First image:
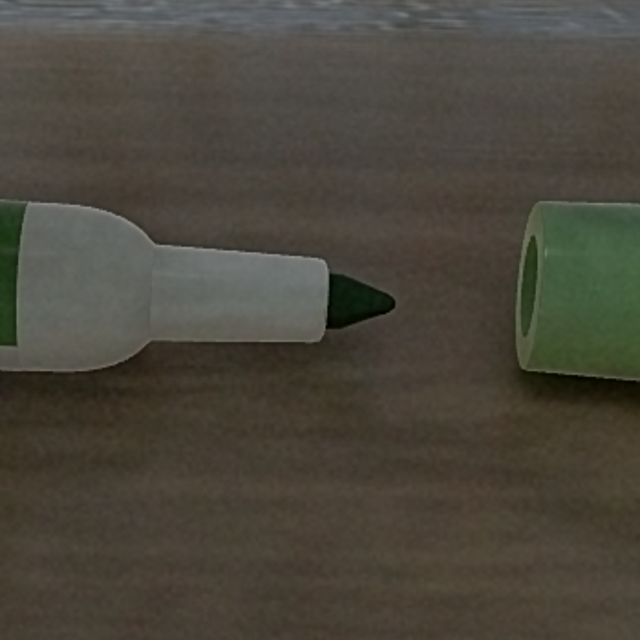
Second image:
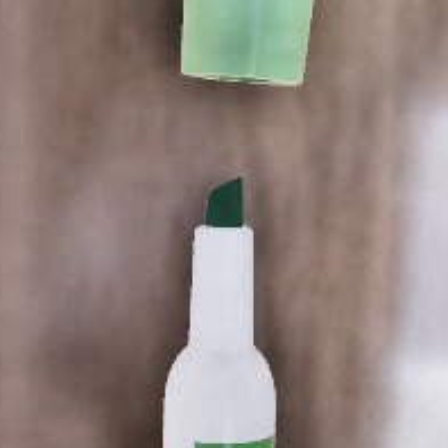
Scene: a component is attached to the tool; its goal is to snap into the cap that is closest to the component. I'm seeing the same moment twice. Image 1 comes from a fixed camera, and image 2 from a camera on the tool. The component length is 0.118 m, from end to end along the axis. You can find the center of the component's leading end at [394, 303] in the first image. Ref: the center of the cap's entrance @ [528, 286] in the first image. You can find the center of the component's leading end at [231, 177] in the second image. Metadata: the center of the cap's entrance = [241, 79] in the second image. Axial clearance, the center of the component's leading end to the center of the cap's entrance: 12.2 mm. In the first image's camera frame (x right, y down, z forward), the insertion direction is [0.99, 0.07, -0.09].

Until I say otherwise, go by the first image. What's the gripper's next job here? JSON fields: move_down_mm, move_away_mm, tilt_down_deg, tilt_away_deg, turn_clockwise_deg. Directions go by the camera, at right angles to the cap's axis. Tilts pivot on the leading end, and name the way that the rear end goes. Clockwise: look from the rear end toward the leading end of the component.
{"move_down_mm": -2.4, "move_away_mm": -1.2, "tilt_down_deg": -1, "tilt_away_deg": 4, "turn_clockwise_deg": 0}
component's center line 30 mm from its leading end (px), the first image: [79, 289]
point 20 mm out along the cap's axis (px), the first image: [314, 273]
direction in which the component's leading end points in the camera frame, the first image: [1.00, 0.05, -0.02]
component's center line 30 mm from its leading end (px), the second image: [225, 394]
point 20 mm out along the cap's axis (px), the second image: [226, 237]
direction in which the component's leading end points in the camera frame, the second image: [0.02, -0.95, -0.30]
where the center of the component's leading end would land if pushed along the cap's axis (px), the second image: [240, 80]
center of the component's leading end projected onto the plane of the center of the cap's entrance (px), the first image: [524, 311]
